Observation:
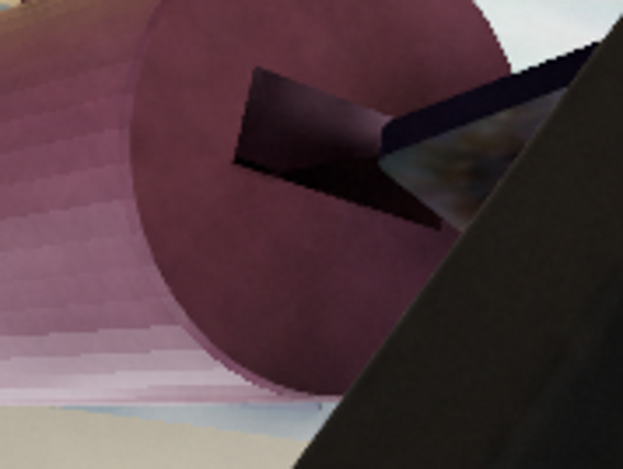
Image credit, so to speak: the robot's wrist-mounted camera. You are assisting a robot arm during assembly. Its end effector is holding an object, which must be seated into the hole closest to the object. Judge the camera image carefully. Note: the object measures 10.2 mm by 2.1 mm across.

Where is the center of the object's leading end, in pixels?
(434, 192)
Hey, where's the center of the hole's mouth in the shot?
(351, 152)
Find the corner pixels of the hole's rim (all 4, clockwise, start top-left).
(254, 65), (456, 141), (440, 231), (232, 163)
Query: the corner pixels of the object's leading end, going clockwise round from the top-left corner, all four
(374, 126), (491, 221), (489, 255), (370, 160)
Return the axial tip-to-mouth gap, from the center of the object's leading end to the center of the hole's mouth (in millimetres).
3
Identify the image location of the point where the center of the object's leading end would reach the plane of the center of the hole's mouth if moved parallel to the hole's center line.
(396, 198)
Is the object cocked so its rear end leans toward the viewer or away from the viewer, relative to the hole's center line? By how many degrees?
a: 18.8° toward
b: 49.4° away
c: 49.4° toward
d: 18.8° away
d
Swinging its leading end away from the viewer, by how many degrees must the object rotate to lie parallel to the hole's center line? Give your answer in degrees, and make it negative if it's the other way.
18.8
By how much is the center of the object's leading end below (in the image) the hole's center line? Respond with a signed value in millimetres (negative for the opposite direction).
3
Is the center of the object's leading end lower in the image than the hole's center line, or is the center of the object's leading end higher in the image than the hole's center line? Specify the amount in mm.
3 mm lower
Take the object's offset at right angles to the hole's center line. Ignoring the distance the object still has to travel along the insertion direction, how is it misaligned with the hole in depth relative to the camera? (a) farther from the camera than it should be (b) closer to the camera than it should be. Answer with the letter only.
a
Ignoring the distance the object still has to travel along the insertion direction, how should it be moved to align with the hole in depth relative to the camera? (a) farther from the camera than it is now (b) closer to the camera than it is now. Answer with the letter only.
b
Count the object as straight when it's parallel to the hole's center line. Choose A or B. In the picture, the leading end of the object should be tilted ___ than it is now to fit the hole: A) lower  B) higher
B
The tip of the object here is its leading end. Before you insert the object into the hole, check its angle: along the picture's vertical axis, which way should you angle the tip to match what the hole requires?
Up
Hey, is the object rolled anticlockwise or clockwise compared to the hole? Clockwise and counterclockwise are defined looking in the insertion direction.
Clockwise
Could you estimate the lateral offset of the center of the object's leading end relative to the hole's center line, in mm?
4
